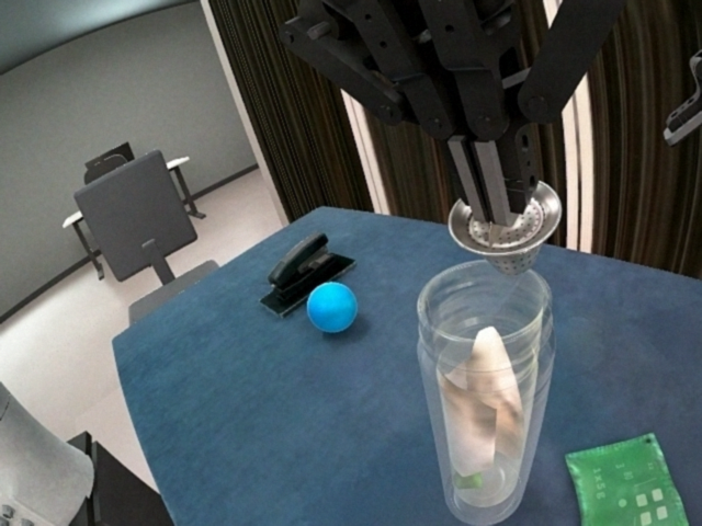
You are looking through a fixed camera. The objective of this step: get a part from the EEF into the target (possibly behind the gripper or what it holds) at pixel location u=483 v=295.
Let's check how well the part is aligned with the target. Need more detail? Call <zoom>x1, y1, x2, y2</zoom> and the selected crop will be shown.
<zoom>370, 160, 630, 420</zoom>
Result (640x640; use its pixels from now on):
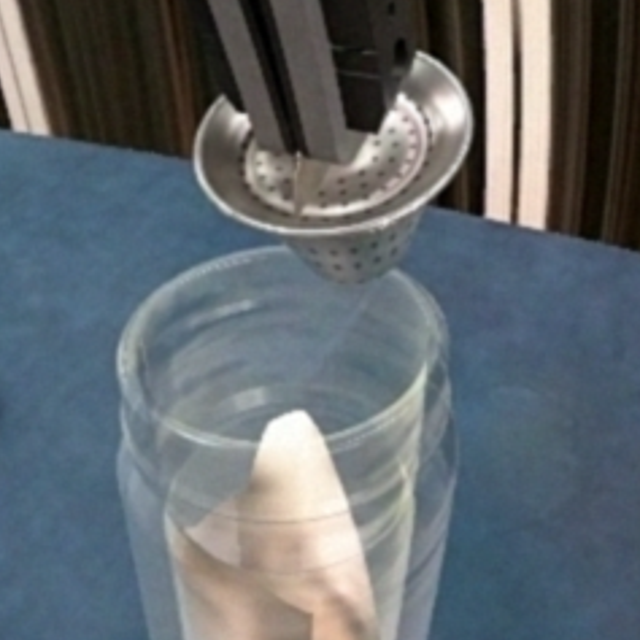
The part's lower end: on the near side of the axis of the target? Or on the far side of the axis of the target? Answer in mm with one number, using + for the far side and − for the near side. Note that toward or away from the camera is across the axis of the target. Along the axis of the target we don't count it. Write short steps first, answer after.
Lower end at [355, 240], target at [281, 333]
Gap along the axis ≈ 3.0 mm
Pushed straight in, it lands at [355, 254]
Its miss has a component of 74.8 px to the far side
Scale that way ≈ 3.39 px/mm
Offset = 74.8 / 3.39 = 22.1 mm
So: 22.1
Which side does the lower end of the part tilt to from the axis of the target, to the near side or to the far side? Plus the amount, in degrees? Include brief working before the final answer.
If it were straight, the part would be seen about 58° from end-on
It's seen about 43° from end-on
Its tail end leans 58 - 43 = 15° to the near side, so its lower end points to the far side
So: Far side, 15°
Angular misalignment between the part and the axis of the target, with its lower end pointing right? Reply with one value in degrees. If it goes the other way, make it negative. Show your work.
Lower end at [355, 240]
10 mm back along its center line: [347, 201]
If it were straight, that would be at [353, 191]
The difference has a component of 7.2 px left
At about 5.64 px/mm, that's 7.2 / 5.64 = 1.3 mm
Its tail end leans asin(1.3 / 10) = 7° that way, so its lower end points right
So: 7
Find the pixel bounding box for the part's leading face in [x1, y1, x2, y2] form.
[299, 197, 412, 286]
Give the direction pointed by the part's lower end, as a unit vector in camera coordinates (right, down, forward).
[0.45, 0.65, 0.61]
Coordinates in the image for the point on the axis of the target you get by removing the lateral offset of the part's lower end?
[280, 318]
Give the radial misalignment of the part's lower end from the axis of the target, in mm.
25.9 mm
